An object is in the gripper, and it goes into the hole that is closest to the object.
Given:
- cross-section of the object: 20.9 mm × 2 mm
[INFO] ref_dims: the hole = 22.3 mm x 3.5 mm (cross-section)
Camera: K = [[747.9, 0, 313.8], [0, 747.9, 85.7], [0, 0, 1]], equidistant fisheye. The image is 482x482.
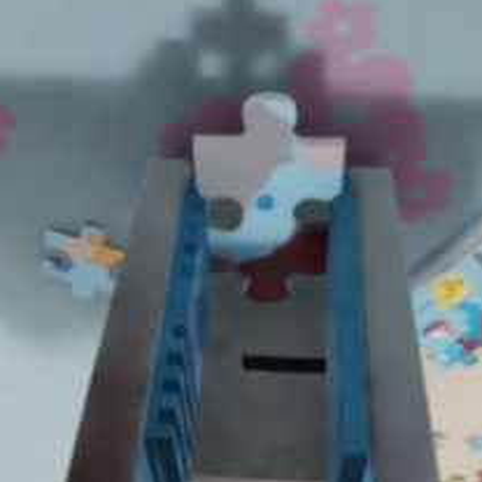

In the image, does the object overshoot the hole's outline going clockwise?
No.
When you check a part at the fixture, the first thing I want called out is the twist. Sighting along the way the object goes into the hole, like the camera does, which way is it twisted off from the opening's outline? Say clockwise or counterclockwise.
counterclockwise
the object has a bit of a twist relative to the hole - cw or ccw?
ccw
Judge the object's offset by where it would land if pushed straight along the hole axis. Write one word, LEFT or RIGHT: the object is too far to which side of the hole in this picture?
LEFT
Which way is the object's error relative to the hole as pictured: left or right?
Left
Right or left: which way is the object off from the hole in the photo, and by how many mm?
Left, 6.1 mm
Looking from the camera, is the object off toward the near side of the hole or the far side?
Near side
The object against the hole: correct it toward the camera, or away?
away
